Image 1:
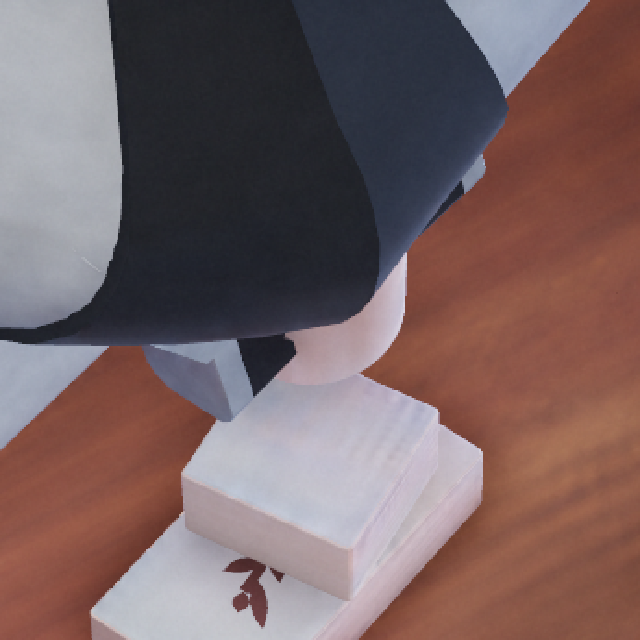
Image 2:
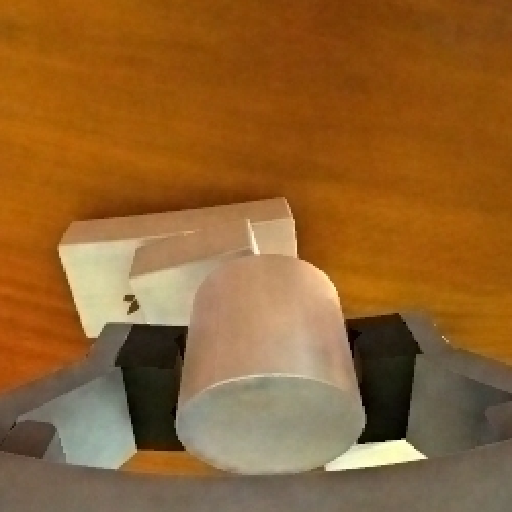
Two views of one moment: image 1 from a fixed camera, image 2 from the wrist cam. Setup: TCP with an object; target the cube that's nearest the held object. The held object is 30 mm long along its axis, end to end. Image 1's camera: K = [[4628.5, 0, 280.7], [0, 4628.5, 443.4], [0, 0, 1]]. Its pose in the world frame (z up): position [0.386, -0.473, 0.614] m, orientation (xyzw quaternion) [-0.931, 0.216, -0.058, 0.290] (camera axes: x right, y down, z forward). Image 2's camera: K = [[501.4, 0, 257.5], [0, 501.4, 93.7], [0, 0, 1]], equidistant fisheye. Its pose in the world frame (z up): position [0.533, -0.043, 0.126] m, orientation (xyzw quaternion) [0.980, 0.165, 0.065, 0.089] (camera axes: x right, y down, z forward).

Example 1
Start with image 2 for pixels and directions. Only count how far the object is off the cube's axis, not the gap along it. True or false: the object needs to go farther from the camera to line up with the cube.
True
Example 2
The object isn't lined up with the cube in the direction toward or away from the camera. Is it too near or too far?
Too near
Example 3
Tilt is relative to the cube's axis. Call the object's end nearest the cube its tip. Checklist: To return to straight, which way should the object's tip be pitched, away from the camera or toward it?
The tip should be pitched 5° away from the camera.
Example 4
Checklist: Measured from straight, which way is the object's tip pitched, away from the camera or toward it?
The tip is pitched 5° toward the camera.
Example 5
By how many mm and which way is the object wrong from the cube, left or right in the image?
12.0 mm right
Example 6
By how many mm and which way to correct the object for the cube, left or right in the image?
12.0 mm left
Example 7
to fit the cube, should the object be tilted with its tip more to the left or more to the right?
left
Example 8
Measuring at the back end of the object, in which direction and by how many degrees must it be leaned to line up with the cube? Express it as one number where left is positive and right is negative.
-5°
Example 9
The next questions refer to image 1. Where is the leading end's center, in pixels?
(309, 301)
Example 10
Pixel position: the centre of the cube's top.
(310, 441)
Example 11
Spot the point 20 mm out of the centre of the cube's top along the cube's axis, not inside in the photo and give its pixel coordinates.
(309, 365)
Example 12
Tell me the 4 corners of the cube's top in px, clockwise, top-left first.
(271, 333), (442, 408), (350, 551), (177, 474)
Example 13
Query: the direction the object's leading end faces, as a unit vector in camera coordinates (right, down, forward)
[0.01, 0.46, 0.89]
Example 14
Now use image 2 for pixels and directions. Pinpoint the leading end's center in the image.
(265, 311)
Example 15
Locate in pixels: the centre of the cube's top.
(209, 315)
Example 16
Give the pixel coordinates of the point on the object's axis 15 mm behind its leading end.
(268, 366)
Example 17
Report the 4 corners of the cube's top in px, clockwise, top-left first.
(125, 279), (253, 245), (287, 344), (171, 372)
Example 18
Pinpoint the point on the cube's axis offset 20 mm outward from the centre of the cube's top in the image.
(211, 372)
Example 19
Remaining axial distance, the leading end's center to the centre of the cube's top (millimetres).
14.4 mm
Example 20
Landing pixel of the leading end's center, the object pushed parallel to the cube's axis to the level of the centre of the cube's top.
(258, 274)
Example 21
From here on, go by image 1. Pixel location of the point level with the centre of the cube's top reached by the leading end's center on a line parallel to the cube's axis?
(311, 356)
